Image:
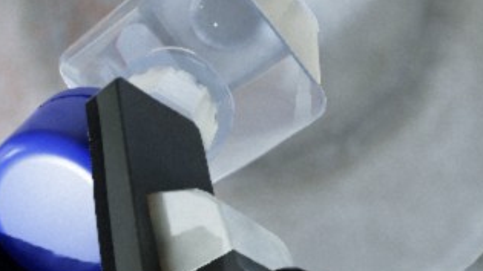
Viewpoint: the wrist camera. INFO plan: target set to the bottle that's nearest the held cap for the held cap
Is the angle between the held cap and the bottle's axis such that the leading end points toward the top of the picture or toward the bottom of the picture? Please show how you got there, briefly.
Leading end at (98, 161)
20 mm back along its center line: (57, 212)
If it were straight, that would be at (67, 202)
The difference has a component of 12.5 px toward the bottom of the picture
At about 5.32 px/mm, that's 12.5 / 5.32 = 2.3 mm
Its tail end leans asin(2.3 / 20) = 7° that way, so its leading end points toward the top of the picture
=> up
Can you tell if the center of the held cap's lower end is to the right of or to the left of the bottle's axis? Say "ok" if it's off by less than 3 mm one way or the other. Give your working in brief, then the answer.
Leading end at (98, 161), bottle at (149, 140)
Gap along the axis ≈ 25.2 mm
Pushed straight on, it lands at (126, 122)
Its miss has a component of 23.9 px to the left
Scale that way ≈ 4.35 px/mm
Offset = 23.9 / 4.35 = 5.5 mm
=> left
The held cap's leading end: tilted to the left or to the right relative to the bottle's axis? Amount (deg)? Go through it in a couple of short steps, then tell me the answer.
Leading end at (98, 161)
20 mm back along its center line: (57, 212)
If it were straight, that would be at (67, 202)
The difference has a component of 10.8 px to the left
At about 5.57 px/mm, that's 10.8 / 5.57 = 1.9 mm
Its tail end leans asin(1.9 / 20) = 5° that way, so its leading end points to the right
=> 5° right
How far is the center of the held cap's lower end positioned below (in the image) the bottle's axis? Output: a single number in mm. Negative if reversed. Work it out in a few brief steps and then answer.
Leading end at (98, 161), bottle at (149, 140)
Gap along the axis ≈ 25.2 mm
Pushed straight on, it lands at (126, 122)
Its miss has a component of 15.2 px toward the top of the picture
Scale that way ≈ 4.14 px/mm
Offset = 15.2 / 4.14 = 3.7 mm
=> -3.7
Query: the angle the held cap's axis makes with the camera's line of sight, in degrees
35
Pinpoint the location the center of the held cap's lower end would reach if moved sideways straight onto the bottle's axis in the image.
(124, 182)
